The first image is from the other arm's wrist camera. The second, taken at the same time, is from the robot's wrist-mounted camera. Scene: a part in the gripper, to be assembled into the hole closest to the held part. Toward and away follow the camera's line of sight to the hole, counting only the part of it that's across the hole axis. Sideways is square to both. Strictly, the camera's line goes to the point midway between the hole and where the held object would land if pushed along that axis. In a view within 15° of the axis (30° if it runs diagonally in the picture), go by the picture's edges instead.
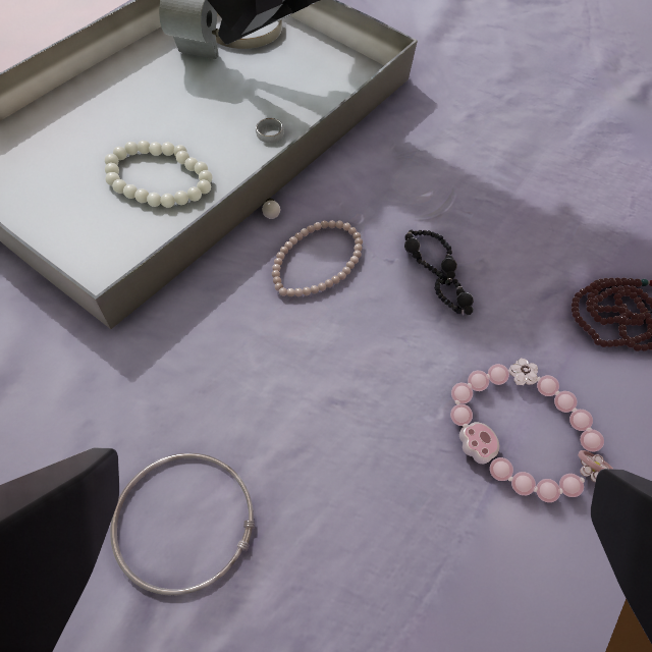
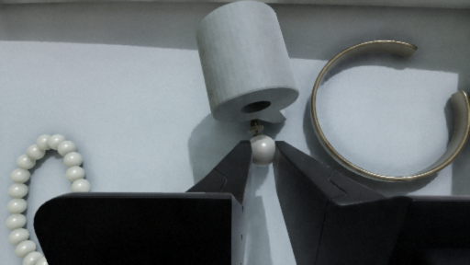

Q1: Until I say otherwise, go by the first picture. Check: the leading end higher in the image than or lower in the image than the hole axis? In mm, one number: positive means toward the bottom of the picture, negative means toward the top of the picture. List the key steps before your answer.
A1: Leading end at [212, 32], hole at [209, 18]
Gap along the axis ≈ 2.3 mm
Pushed straight in, it lands at [209, 31]
Its miss has a component of 12.6 px toward the bottom of the picture
Scale that way ≈ 1.35 px/mm
Offset = 12.6 / 1.35 = 9.3 mm
Answer: +9.3
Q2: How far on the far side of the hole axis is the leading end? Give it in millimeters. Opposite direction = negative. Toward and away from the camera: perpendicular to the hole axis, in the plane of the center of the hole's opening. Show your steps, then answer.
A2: The first picture: leading end at [212, 32], hole at [209, 18]
The second picture: leading end at [253, 120], hole at [255, 107]
Let g be the gap along the axis, d the offset away from the first picture's camera, and s the offset downward in the first picture
s ≈ 9.4 mm
In the first picture it looks 3.0 mm out along the axis: 0.93 g + 0.36 d = 3.0
In the second picture it looks -2.2 mm across the axis (right is positive): 0.88 d - 0.47 s = -2.2
Solving: g = 2.3 mm, d = 2.5 mm
Answer: +2.5
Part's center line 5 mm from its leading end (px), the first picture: [217, 32]
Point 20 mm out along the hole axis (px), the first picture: [232, 23]
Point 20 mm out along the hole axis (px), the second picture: [267, 155]
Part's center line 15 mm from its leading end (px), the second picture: [262, 152]
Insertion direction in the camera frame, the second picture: [-0.22, -0.95, 0.23]
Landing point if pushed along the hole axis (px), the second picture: [252, 114]
